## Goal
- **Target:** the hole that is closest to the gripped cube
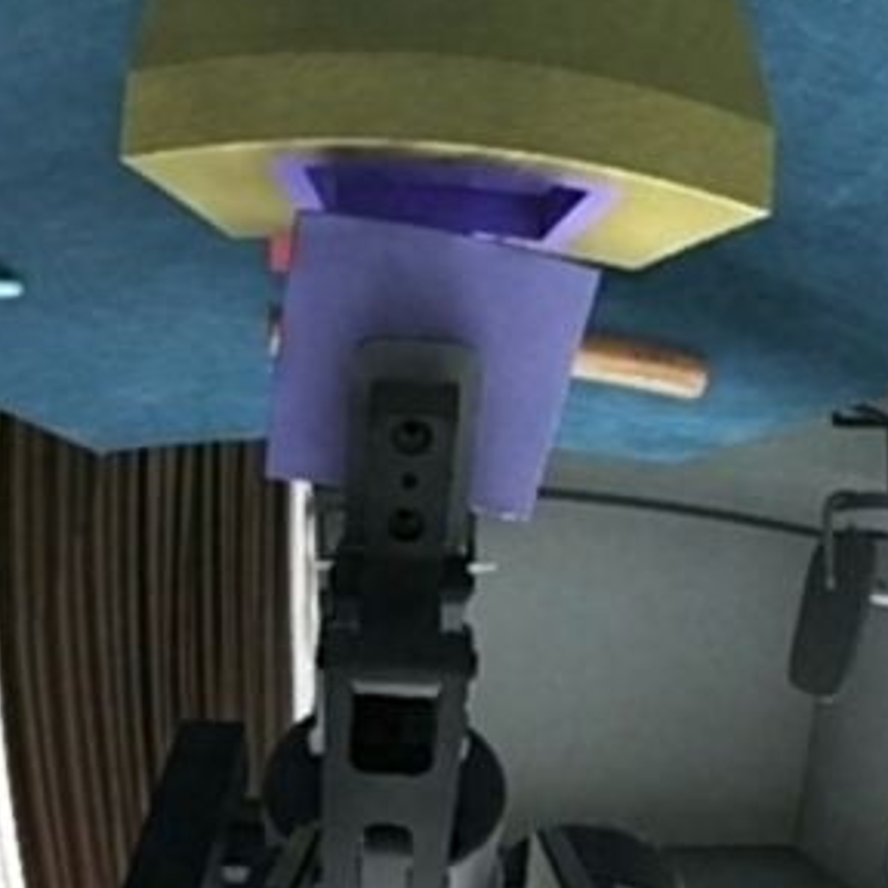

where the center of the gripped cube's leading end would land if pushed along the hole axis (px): (448, 188)
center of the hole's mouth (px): (441, 205)
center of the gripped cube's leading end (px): (445, 233)

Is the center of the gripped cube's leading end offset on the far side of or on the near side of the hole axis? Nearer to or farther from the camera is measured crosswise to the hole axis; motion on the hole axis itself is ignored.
near side

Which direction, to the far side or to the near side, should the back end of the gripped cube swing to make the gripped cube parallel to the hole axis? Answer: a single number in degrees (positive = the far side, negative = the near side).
-11.6

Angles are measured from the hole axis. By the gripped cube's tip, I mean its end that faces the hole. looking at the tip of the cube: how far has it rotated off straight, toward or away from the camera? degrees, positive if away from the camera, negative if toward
-11.6°
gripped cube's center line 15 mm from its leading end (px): (430, 302)

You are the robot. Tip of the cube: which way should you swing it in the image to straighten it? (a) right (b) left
b

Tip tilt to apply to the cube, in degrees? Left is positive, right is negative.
+7.1°

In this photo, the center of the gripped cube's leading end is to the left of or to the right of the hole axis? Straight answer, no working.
right

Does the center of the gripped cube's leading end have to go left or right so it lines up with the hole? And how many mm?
left, 1.0 mm
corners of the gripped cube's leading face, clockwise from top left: (295, 208), (602, 269), (547, 260), (329, 218)

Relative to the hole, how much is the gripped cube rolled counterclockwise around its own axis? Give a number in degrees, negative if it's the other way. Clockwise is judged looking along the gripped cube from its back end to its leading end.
-1.5
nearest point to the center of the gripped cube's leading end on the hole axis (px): (438, 246)
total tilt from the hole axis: 13.6 degrees
